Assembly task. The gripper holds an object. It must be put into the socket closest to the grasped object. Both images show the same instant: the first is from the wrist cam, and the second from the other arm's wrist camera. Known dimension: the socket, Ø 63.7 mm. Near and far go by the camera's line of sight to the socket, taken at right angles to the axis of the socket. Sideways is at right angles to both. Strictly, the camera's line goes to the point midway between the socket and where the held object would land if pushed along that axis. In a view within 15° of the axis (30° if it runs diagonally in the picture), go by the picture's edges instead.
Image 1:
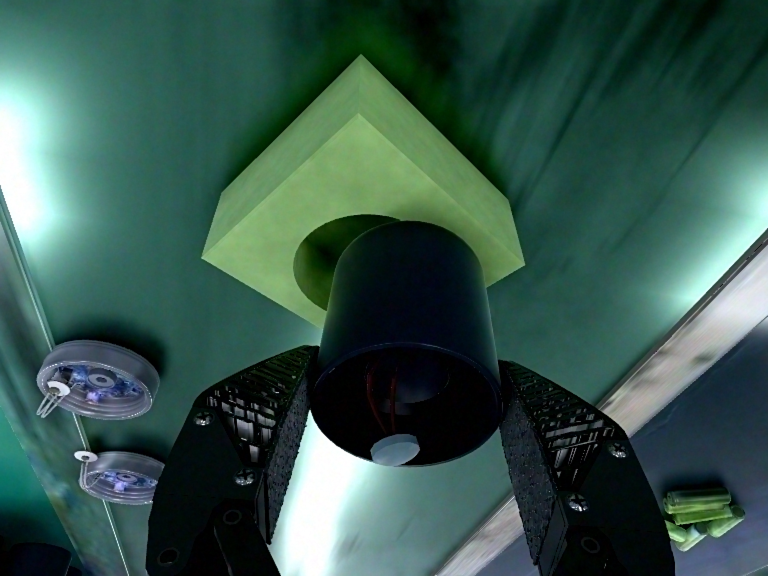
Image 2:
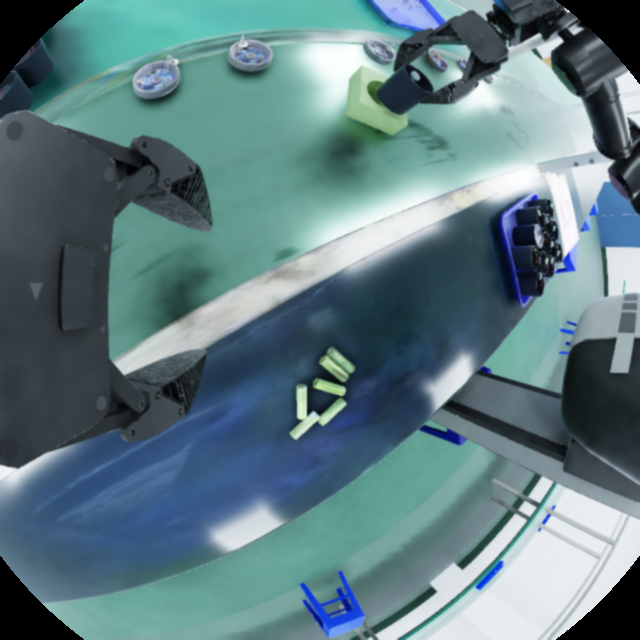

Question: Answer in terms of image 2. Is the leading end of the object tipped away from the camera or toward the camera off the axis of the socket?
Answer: toward
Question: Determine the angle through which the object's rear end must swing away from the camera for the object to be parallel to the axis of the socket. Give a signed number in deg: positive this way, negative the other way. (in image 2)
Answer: -9
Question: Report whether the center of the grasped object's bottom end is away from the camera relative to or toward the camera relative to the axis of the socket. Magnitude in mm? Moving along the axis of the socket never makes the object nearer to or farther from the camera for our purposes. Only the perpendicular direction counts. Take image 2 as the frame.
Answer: toward, 4 mm
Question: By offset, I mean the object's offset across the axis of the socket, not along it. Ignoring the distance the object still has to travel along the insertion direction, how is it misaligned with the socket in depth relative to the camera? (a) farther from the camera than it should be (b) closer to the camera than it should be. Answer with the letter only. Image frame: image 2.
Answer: b
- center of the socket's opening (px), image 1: x=368, y=272
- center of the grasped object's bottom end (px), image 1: x=408, y=281
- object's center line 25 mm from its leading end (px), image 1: x=407, y=321
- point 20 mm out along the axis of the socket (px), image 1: x=367, y=307
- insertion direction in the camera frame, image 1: [-0.01, -0.73, 0.68]
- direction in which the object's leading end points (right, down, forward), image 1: [0.05, -0.62, 0.78]
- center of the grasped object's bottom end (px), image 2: x=391, y=101
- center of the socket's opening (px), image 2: x=383, y=94
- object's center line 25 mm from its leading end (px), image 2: x=400, y=93
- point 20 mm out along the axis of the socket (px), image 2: x=390, y=88
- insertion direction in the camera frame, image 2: [-0.40, -0.11, 0.91]
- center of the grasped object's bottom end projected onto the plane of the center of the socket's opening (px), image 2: x=389, y=102
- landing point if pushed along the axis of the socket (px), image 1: x=408, y=273
